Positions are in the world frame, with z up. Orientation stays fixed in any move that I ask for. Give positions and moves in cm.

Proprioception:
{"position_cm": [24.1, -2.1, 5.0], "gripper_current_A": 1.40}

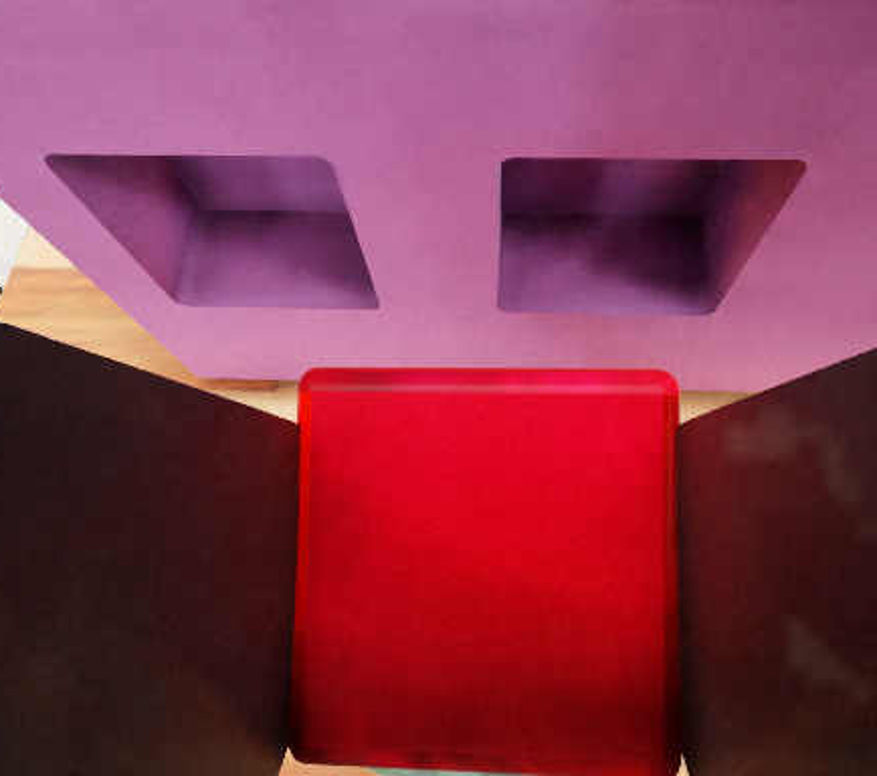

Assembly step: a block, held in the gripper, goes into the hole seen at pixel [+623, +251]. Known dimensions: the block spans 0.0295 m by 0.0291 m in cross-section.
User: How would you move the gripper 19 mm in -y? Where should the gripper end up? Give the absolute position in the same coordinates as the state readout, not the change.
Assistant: [24.1, -4.0, 5.0]
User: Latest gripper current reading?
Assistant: 1.40 A
